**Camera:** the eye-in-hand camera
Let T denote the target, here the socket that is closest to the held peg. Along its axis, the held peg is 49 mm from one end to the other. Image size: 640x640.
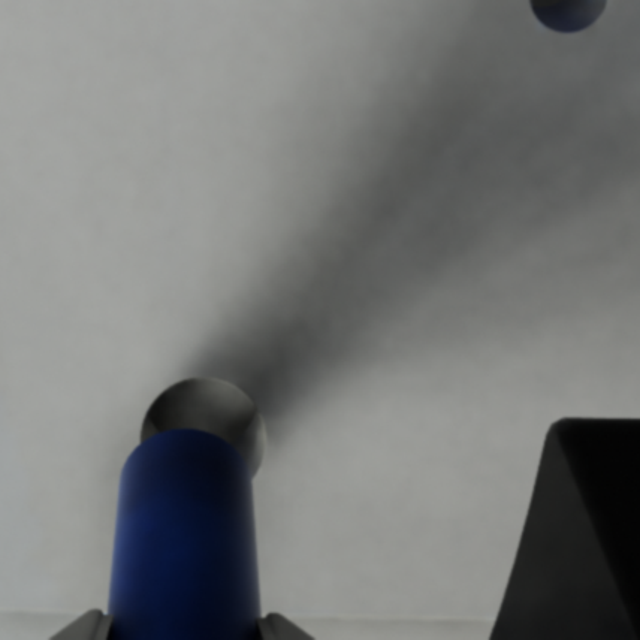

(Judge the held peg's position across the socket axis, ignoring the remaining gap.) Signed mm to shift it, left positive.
-1.8 mm
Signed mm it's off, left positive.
1.8 mm
